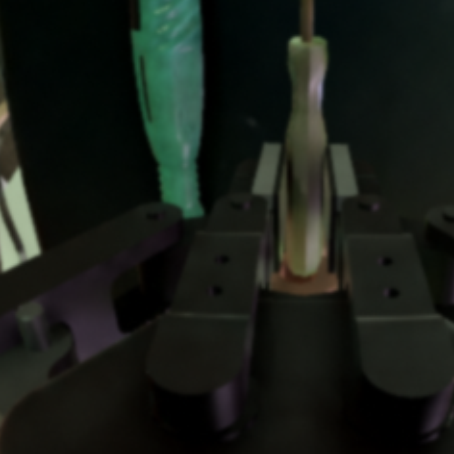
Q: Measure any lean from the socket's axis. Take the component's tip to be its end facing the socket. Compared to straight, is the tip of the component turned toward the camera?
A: No
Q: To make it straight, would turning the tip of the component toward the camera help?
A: Yes
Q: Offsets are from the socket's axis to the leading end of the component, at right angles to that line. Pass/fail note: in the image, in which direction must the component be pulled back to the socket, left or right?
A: Left
